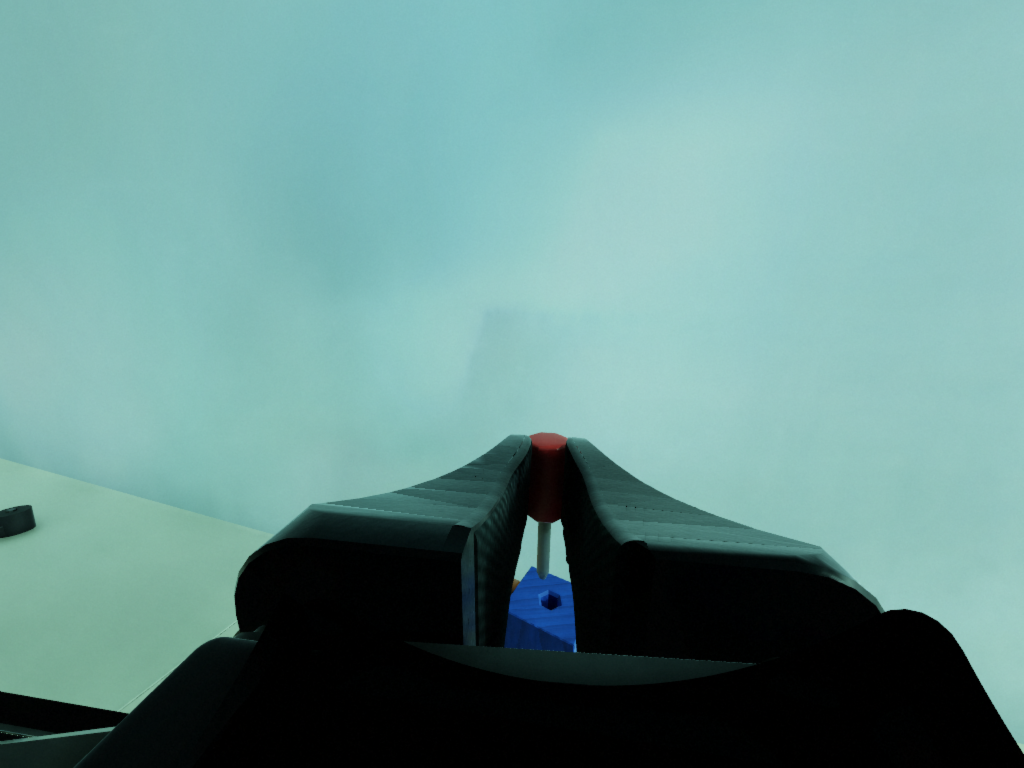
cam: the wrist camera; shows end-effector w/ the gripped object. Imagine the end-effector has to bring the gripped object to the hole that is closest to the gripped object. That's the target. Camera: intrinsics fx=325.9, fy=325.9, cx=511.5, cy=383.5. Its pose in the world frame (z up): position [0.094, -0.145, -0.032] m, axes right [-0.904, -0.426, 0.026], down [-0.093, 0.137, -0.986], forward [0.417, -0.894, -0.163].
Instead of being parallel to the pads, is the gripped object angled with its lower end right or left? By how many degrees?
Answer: 0°
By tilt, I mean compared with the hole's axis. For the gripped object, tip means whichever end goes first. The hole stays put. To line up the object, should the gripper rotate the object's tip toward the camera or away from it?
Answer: Rotate the tip 2° toward the camera.
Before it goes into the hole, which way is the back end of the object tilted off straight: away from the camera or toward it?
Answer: The back end is tilted 2° toward the camera.
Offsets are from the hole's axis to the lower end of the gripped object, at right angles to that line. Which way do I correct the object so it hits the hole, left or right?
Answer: right
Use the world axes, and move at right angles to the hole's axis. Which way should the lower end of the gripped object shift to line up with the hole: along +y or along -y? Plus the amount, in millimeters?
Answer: +y, 0.7 mm
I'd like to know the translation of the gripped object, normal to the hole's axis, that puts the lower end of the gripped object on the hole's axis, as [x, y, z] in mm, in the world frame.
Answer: [-3.1, 0.7, 0.0]
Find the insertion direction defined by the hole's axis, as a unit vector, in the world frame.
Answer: [0.00, 0.00, -1.00]
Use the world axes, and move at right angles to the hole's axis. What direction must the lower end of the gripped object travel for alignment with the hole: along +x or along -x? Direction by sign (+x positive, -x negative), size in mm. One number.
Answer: -3.1
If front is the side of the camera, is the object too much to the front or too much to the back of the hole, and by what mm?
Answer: Too much to the back, 1.6 mm.
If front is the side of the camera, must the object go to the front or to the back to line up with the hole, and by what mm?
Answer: To the front, 1.6 mm.
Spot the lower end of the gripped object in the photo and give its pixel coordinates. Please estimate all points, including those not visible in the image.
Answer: (542,577)
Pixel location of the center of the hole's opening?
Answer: (550,599)
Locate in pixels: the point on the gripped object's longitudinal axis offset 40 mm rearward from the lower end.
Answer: (546,464)
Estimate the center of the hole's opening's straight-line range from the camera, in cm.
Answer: 12.7 cm
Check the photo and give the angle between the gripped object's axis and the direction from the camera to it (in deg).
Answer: 48°
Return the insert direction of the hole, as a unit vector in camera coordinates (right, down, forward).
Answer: [-0.03, 0.99, 0.16]
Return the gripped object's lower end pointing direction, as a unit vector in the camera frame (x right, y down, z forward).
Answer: [-0.01, 0.98, 0.20]
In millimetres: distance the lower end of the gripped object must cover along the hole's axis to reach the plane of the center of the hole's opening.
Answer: 6.4 mm
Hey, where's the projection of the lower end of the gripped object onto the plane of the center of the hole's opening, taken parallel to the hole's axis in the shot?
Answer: (541,594)
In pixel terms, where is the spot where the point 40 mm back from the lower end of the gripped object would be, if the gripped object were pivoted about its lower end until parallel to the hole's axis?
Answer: (547,461)
